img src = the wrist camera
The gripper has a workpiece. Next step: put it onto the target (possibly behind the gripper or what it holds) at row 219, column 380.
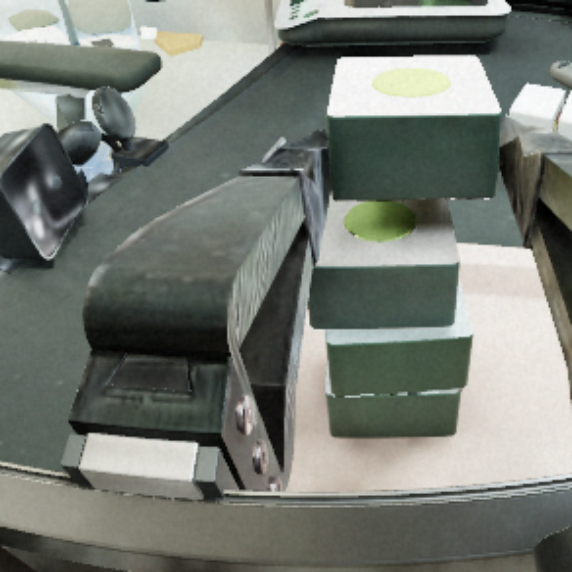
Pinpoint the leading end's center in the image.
[411, 162]

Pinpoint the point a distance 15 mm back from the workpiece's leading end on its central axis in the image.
[411, 106]

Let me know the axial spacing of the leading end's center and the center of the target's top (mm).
14.6

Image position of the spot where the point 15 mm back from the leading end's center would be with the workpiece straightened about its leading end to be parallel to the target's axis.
[411, 106]

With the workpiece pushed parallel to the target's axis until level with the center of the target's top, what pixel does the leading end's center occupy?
[410, 211]

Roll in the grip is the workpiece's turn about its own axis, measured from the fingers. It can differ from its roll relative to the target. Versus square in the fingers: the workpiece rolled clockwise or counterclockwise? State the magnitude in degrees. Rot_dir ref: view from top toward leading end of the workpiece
0.9° clockwise

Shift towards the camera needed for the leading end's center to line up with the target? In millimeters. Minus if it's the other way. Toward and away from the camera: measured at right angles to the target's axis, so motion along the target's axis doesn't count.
3.5

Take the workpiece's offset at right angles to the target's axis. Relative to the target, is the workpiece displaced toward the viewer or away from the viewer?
Away from the viewer

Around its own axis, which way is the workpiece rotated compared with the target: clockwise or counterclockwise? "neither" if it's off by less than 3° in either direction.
neither

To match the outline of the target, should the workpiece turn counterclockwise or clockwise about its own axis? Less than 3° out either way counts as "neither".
neither

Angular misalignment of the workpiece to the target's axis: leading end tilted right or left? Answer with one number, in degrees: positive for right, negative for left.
0.7

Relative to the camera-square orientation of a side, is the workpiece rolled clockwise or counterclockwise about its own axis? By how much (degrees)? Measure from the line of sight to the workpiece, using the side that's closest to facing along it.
2.6° counterclockwise
